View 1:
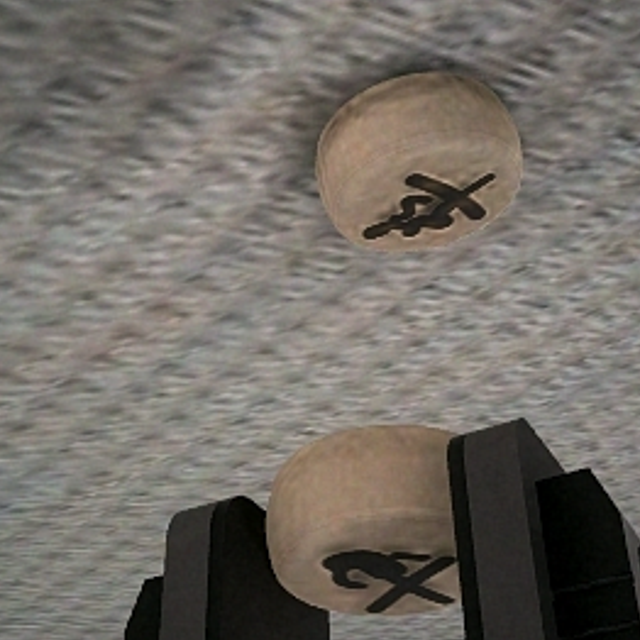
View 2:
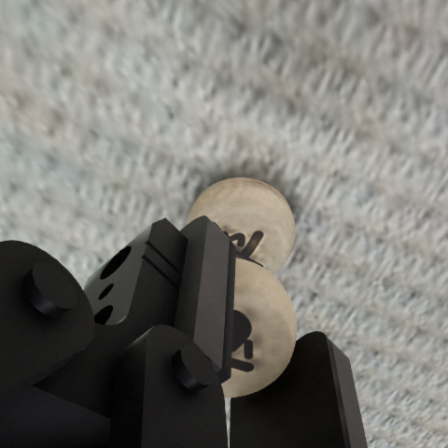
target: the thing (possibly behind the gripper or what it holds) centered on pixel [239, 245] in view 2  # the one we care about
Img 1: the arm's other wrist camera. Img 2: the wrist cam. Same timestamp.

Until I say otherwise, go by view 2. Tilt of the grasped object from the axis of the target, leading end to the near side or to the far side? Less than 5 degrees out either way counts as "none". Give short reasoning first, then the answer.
If it were straight, the grasped object would be seen about 45° from end-on
It's seen about 33° from end-on
Its rear end leans 45 - 33 = 12° to the near side, so its leading end points to the far side
Answer: far side
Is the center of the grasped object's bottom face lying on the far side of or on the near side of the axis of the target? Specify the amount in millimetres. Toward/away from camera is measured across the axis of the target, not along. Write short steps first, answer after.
View 2: leading end at (225, 311), target at (239, 245)
View 1: leading end at (387, 477), target at (428, 202)
Let g be the gap along the axis, d the offset away from view 2's camera, and s the offset to the right in view 2
s ≈ -1.3 mm
In view 2 it looks 12.1 mm out along the axis: 0.63 g + 0.77 d = 12.1
In view 1 it looks -11.8 mm across the axis (right is positive): 0.84 d + 0.55 s = -11.8
Solving: g = 35.3 mm, d = -13.2 mm
Answer: near side, 13.2 mm
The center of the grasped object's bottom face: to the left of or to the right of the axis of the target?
left
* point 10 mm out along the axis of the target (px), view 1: (448, 271)
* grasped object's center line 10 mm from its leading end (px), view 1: (392, 566)
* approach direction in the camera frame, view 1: [-0.19, -0.86, 0.48]
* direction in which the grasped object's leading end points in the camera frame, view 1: [-0.03, -0.81, 0.58]
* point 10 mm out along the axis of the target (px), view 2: (235, 274)
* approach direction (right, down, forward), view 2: [0.09, -0.69, 0.72]
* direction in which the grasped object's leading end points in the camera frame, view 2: [0.03, -0.54, 0.84]
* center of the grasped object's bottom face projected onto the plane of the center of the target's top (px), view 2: (238, 197)
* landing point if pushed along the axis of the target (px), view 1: (323, 202)
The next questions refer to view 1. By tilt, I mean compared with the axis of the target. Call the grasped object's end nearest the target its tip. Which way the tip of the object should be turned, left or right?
It should be turned to the left.
